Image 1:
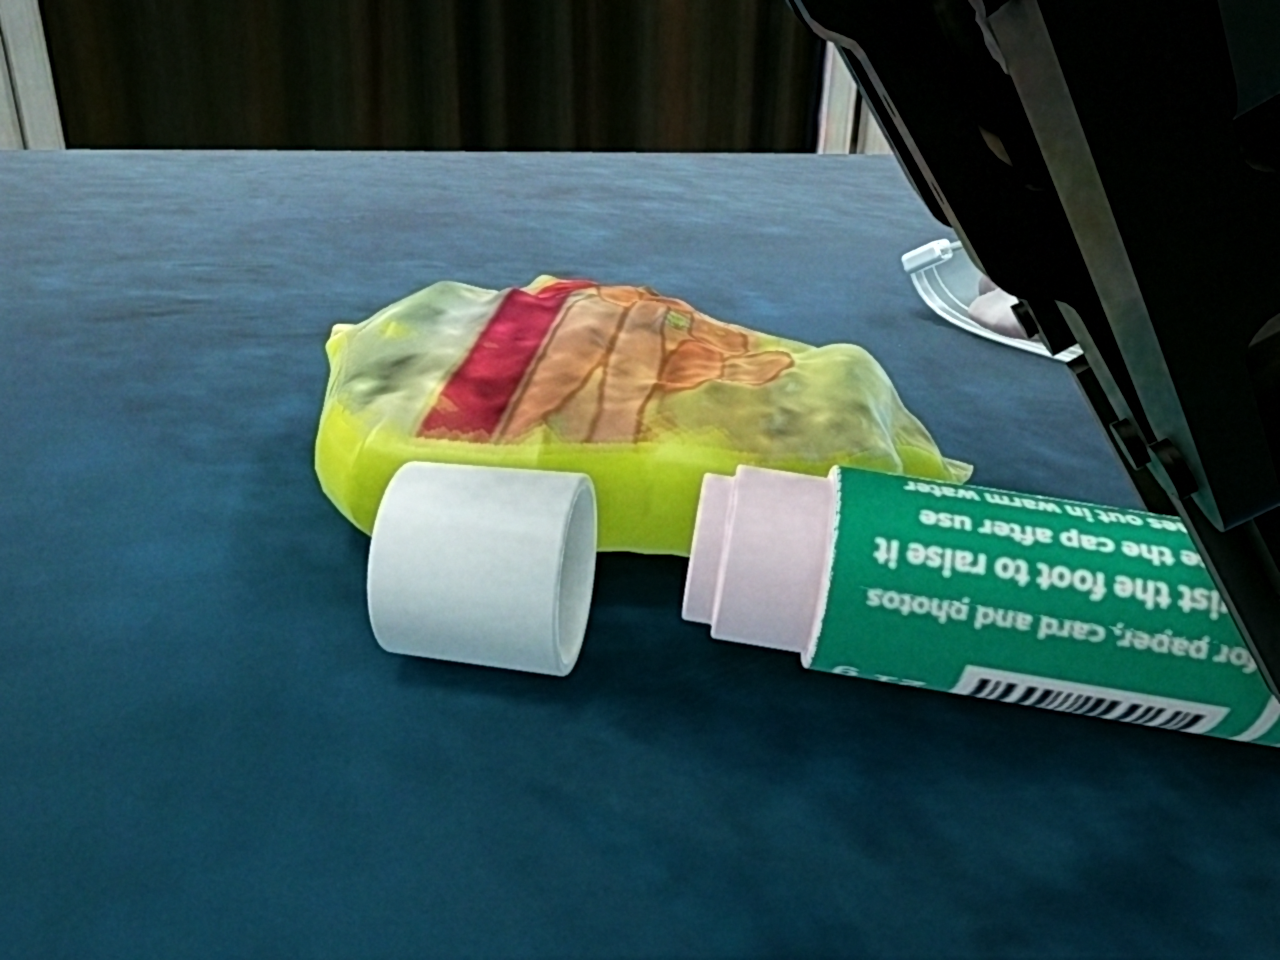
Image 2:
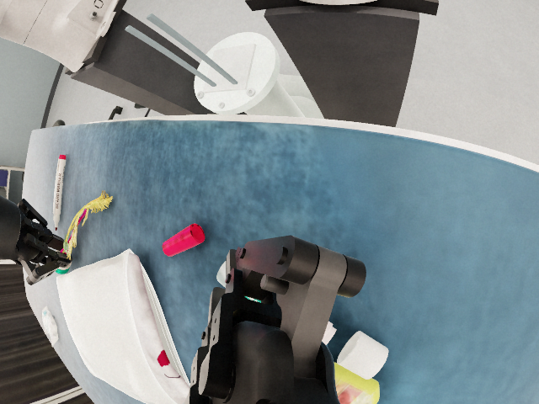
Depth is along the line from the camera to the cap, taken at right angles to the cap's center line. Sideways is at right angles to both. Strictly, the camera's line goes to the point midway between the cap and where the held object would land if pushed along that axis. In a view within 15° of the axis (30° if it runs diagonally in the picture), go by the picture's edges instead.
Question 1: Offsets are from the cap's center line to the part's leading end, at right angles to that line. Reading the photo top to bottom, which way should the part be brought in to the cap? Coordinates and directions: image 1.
Toward the bottom
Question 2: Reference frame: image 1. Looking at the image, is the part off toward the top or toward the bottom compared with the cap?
It's off toward the top of the image.
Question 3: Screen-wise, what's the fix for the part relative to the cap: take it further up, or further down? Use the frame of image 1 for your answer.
Take it further down on the screen.
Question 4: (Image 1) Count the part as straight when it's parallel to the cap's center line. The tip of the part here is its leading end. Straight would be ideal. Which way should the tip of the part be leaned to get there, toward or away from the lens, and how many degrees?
Away from the lens, 3°
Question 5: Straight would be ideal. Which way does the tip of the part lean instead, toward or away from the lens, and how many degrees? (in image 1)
Toward the lens, 3°
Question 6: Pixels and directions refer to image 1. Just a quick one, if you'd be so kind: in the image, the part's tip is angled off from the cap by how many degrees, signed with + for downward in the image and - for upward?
-3°
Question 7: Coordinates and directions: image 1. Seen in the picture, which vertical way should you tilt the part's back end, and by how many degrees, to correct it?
Up, 3°
